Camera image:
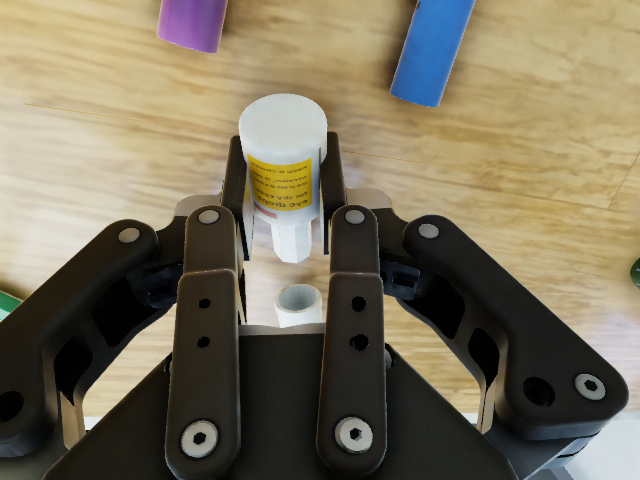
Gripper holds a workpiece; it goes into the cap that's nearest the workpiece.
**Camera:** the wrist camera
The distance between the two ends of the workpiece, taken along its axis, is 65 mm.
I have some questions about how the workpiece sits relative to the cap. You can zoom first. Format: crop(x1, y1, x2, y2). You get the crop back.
crop(140, 100, 400, 360)
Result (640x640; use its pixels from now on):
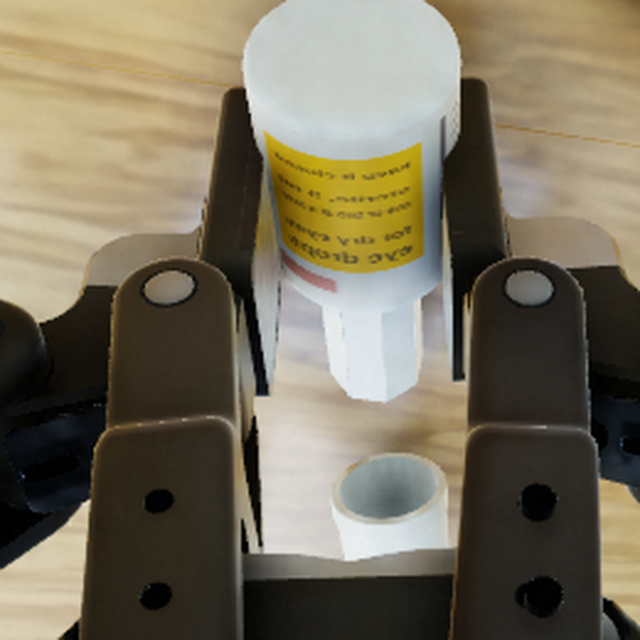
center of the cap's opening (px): (388, 486)
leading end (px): (376, 363)
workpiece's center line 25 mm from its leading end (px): (369, 265)
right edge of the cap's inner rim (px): (436, 479)
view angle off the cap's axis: 52 degrees
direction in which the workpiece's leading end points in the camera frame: [0.00, 0.58, 0.82]
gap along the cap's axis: 20 mm
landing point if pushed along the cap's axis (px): (390, 464)
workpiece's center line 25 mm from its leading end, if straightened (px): (357, 223)

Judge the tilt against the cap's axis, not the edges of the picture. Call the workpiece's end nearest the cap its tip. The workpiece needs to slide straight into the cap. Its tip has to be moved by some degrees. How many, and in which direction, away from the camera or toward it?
24 degrees, toward the camera.

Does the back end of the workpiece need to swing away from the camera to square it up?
Yes

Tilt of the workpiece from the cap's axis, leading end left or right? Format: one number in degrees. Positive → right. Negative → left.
-2

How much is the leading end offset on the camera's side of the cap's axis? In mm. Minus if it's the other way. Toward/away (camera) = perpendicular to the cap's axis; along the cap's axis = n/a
-6

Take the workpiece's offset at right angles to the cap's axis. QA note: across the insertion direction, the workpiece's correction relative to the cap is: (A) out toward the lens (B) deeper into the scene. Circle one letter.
A
